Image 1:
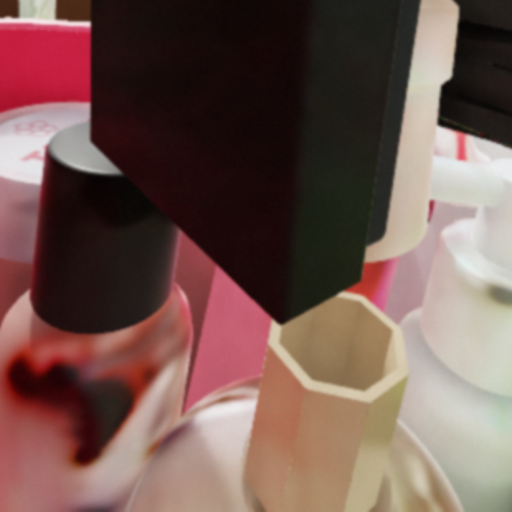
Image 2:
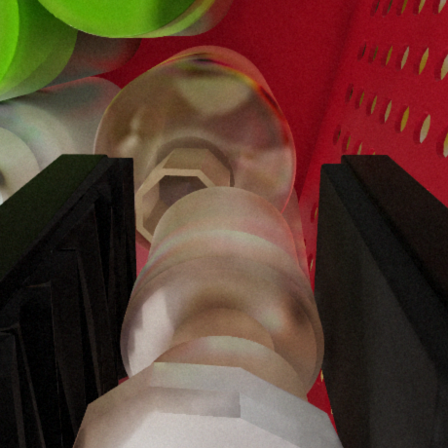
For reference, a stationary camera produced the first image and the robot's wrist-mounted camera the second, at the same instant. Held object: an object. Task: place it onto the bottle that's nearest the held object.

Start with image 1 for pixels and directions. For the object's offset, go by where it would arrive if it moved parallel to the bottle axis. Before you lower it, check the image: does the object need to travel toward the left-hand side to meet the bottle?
No

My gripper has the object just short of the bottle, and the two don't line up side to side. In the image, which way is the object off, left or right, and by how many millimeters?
Left, 5 mm

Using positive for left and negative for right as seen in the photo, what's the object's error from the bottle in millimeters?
+5 mm

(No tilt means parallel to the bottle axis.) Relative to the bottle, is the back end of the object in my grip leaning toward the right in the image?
No

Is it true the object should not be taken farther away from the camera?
No

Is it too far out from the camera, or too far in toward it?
Too far in toward the camera, 8 mm.

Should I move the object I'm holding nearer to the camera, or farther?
I should move it farther.

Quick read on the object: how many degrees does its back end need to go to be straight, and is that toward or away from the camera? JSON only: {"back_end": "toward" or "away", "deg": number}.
{"back_end": "toward", "deg": 2}

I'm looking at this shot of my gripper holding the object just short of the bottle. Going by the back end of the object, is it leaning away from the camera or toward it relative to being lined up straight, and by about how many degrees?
Away from the camera, 2°

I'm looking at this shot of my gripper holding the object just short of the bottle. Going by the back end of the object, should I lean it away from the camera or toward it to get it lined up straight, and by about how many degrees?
Toward the camera, 2°
